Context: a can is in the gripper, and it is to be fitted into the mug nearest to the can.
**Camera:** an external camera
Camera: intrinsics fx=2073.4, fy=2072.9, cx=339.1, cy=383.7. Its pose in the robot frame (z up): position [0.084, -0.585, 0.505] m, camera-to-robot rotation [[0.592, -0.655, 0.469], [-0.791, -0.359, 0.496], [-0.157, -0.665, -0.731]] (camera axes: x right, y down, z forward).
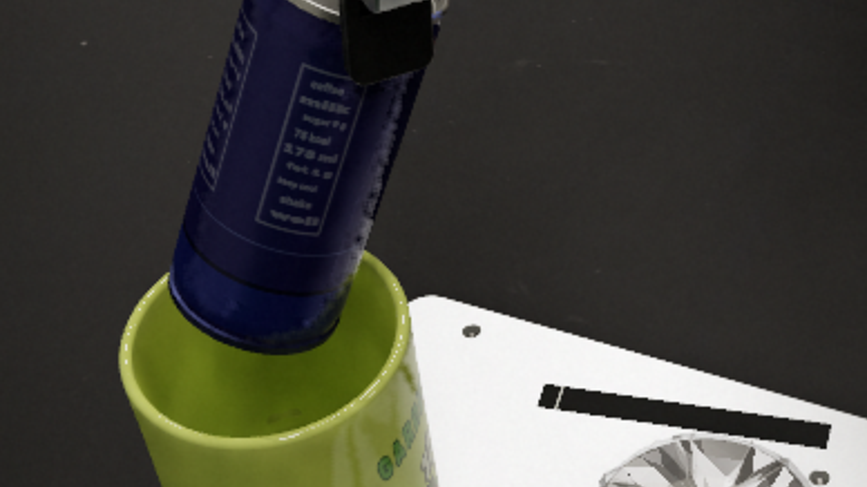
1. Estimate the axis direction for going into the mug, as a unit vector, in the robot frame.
[0.00, 0.00, -1.00]
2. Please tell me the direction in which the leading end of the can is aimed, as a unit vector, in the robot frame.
[-0.37, 0.24, -0.90]
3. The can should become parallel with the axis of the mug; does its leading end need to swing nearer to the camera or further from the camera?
Further
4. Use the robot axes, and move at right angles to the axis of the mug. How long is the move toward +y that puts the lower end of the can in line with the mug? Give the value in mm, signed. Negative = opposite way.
+0.4
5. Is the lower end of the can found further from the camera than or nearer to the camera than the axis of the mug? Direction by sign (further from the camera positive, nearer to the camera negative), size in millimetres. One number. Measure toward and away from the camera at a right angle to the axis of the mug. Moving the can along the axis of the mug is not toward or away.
-0.5
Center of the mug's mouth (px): (262, 332)
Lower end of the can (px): (253, 299)
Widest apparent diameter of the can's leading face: 176 px
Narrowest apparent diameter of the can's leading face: 102 px
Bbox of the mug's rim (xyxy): [130, 237, 397, 436]
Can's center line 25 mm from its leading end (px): (275, 228)
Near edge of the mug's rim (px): (289, 430)
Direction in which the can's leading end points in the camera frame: [-0.26, 0.76, 0.60]
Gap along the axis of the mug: 14.4 mm
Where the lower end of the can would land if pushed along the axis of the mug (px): (263, 333)
